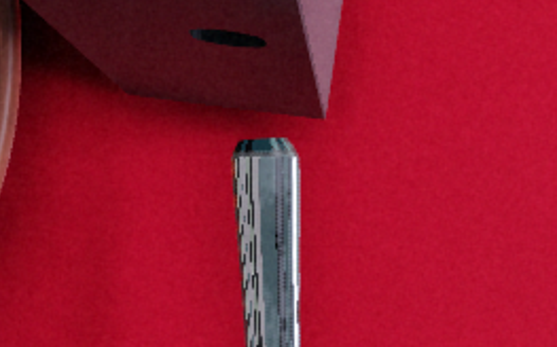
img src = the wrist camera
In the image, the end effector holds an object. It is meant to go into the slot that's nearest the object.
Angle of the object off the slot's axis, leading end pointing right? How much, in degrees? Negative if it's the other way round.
-10
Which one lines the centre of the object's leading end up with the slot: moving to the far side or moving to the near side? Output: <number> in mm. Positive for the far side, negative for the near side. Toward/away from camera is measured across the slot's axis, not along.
+2.3
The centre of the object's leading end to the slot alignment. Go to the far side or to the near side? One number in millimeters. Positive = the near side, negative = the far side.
-2.3
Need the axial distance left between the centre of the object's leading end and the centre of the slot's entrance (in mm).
12.5 mm
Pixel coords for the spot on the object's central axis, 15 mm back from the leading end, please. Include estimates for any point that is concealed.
(267, 247)
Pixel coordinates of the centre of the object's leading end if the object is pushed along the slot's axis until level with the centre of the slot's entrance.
(275, 42)
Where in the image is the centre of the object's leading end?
(264, 140)
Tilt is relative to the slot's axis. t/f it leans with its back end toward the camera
false
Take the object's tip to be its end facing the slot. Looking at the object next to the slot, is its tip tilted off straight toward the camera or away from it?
Its tip is tilted off toward the camera.
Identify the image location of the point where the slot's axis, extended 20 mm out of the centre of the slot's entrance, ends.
(214, 189)
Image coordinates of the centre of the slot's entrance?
(227, 38)
